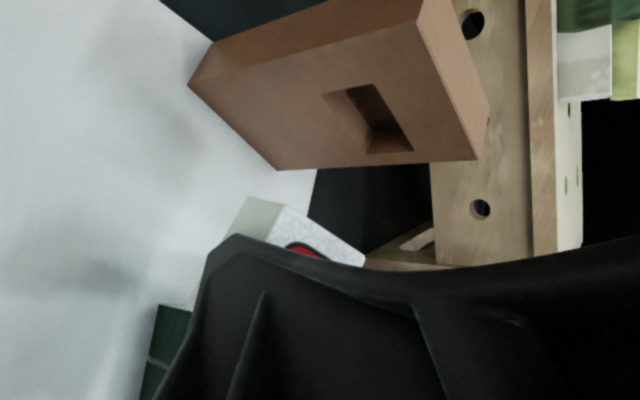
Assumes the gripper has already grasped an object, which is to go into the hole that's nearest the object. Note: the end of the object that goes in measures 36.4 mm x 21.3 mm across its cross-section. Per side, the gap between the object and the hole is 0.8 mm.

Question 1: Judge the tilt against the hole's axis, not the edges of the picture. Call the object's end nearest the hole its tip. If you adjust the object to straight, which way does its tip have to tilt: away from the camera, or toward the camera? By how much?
Away from the camera, 12 degrees

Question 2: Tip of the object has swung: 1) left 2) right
2

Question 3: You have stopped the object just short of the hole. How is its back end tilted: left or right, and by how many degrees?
Left, 7°

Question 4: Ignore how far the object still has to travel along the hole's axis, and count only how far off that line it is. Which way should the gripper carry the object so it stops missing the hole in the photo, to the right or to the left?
It should carry it to the right.

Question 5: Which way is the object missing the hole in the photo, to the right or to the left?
It's missing it to the left.

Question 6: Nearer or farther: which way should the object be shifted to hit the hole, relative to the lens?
Farther

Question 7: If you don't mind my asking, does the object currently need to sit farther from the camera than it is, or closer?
farther

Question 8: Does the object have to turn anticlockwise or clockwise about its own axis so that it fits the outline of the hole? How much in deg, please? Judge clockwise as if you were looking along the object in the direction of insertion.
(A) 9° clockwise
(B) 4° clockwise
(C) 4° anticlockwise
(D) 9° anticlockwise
A

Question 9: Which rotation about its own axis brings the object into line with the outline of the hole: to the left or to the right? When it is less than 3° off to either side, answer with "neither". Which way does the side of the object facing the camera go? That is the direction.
Right

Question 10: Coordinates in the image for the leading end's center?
(308, 225)

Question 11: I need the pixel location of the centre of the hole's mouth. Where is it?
(369, 123)

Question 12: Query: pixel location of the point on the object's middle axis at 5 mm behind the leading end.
(301, 240)

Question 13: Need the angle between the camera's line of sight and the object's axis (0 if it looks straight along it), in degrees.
82

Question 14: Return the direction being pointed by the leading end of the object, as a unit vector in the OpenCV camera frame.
[0.44, -0.87, 0.21]

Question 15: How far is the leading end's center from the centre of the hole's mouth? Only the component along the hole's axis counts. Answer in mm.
51.8 mm

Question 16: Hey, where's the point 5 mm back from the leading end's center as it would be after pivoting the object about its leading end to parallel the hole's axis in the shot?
(303, 240)

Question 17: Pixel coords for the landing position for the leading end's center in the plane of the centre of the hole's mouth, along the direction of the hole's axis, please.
(356, 98)
